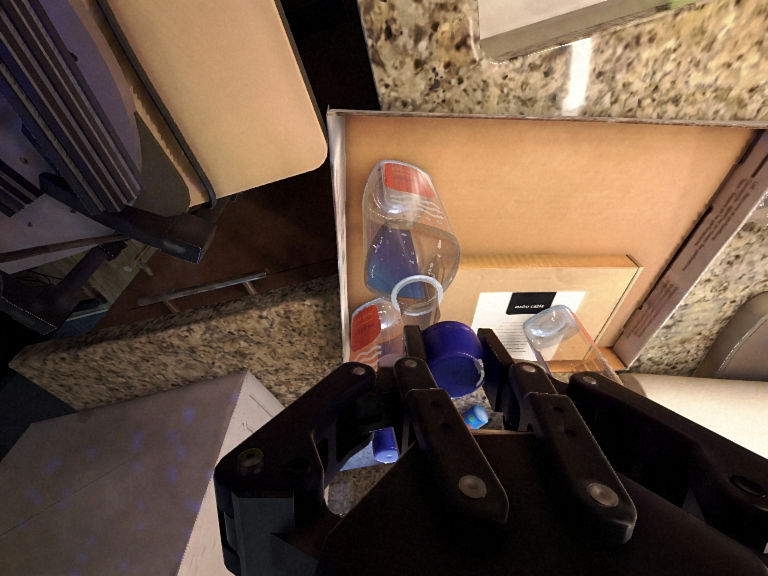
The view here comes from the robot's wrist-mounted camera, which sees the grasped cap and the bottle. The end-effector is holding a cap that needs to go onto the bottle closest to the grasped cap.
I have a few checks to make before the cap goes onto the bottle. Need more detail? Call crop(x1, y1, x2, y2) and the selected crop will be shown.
crop(340, 230, 550, 440)
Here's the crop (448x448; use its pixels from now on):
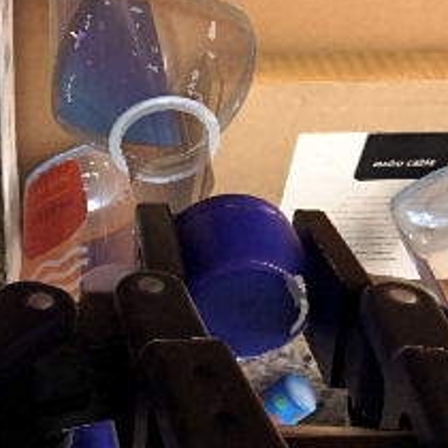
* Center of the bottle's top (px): (173, 185)
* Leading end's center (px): (227, 244)
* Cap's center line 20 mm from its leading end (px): (242, 309)
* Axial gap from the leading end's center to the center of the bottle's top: 0.0369 m
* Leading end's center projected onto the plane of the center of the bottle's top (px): (199, 137)
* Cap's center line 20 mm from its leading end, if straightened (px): (246, 318)
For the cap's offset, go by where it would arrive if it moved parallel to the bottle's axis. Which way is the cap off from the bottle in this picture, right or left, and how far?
Right, 9.8 mm
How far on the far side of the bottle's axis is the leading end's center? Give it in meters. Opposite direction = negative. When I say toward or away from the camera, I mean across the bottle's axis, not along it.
-0.0158
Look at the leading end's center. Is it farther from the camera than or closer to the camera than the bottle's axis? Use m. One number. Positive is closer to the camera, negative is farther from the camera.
+0.0158
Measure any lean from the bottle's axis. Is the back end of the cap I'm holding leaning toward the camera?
Yes.
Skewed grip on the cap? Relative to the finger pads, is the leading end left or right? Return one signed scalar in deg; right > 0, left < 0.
-1
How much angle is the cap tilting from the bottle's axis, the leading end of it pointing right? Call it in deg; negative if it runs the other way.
+1
